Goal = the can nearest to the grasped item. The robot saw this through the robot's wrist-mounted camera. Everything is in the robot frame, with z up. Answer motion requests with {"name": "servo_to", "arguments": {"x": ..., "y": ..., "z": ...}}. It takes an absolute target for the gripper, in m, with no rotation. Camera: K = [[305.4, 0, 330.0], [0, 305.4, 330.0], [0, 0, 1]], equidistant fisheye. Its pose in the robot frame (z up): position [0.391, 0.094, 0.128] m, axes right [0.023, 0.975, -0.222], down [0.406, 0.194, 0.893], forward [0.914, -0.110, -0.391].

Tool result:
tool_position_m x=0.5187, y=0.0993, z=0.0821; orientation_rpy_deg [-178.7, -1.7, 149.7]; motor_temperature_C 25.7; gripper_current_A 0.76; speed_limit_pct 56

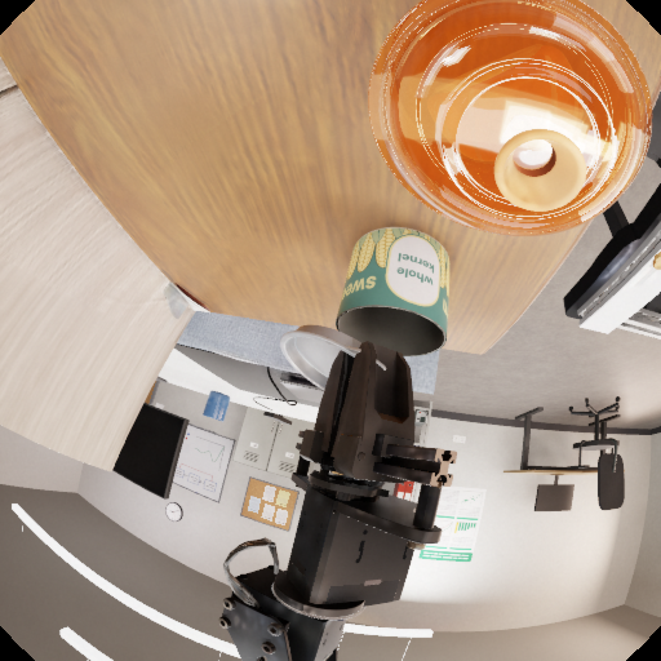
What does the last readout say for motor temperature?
25.7 C
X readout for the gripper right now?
0.5187 m
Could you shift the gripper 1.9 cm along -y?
{"name": "servo_to", "arguments": {"x": 0.5187, "y": 0.0803, "z": 0.0821}}
